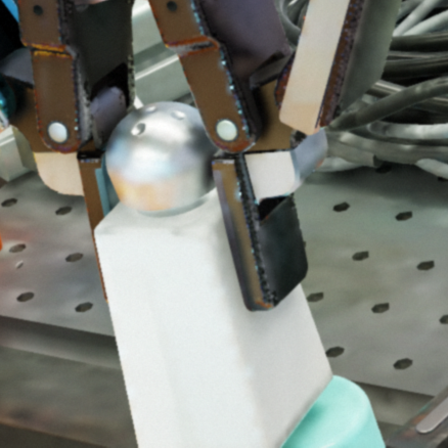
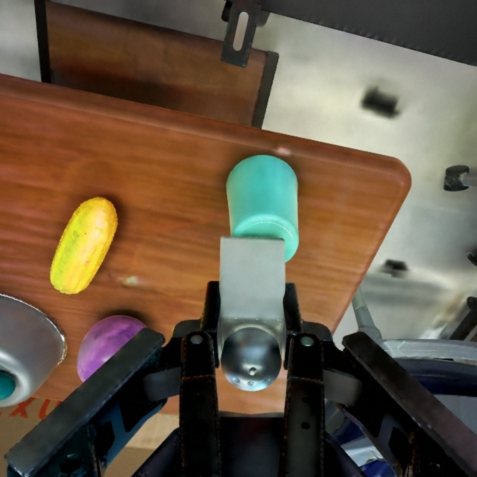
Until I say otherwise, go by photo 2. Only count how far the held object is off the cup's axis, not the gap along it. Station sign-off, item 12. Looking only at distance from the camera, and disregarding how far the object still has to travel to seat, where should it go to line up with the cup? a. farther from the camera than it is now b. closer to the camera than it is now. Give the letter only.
b

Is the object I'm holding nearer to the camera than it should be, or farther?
It's farther than it should be.

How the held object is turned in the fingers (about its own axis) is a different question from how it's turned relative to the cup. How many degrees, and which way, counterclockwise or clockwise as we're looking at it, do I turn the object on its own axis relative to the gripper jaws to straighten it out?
2 degrees counterclockwise

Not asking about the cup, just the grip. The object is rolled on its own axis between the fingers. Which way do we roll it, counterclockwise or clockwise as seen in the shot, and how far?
Counterclockwise, 2°

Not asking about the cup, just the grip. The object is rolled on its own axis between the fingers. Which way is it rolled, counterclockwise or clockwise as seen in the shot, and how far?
Clockwise, 2°

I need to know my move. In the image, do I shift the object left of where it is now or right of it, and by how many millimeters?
Right of it, 7.9 mm

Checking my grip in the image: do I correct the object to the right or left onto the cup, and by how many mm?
Right, 7.9 mm

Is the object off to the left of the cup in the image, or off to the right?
It's off to the left.
